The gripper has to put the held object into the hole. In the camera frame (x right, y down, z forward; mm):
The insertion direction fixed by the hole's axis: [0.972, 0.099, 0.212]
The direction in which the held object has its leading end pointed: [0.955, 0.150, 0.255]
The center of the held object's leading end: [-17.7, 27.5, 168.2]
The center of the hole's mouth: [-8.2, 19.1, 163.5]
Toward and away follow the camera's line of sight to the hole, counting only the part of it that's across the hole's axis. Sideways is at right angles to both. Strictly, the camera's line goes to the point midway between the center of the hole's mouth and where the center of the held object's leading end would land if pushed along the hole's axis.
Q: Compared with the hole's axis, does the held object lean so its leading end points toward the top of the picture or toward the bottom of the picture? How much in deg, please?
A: down, 3°
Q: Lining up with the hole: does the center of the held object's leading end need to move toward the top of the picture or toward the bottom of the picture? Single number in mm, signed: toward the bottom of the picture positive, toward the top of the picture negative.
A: -8.3
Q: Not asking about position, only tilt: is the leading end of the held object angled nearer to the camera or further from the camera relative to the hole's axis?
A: further
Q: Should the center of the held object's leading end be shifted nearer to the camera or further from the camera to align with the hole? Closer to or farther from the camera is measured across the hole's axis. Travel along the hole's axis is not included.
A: nearer
